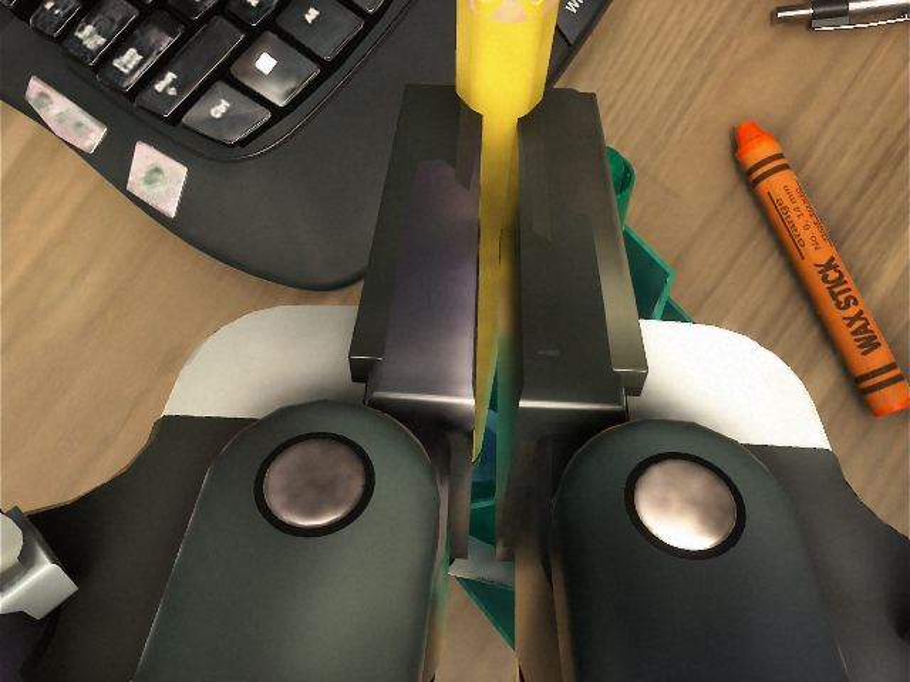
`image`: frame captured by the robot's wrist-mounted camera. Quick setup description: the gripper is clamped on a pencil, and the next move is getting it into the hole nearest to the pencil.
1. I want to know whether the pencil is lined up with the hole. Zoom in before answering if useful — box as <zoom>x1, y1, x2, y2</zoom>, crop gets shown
<zoom>410, 380, 560, 530</zoom>
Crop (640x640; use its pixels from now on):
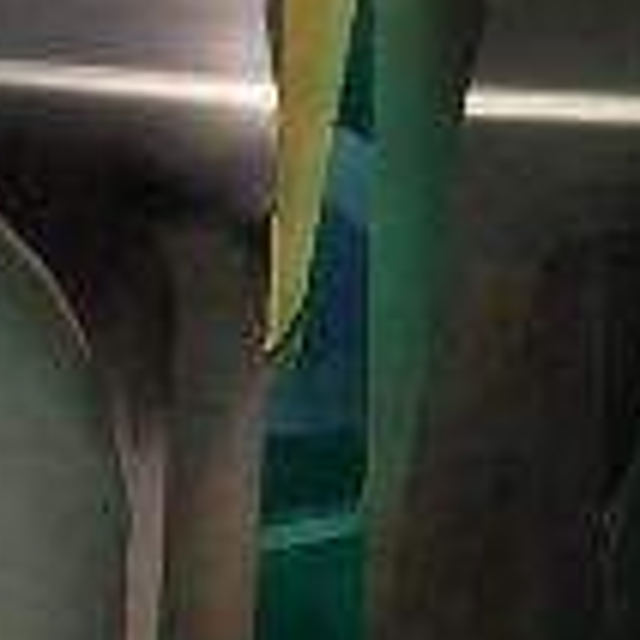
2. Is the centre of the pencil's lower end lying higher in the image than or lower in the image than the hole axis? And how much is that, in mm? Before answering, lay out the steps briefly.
Leading end at [234, 346], hole at [295, 278]
Gap along the axis ≈ 53.1 mm
Pushed straight in, it lands at [339, 356]
Its miss has a component of 78.5 px toward the bottom of the picture
Scale that way ≈ 13.0 px/mm
Offset = 78.5 / 13.0 = 6.0 mm
Answer: 6.0 mm lower
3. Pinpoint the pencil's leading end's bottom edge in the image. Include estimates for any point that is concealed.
[235, 410]
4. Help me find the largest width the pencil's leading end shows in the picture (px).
128
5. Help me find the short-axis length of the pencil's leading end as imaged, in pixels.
125
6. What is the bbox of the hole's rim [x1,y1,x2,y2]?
[212, 194, 378, 362]
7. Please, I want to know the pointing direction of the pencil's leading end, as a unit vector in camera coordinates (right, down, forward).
[-0.01, 0.36, 0.93]
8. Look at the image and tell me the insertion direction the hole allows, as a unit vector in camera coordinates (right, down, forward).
[0.16, 0.16, 0.97]
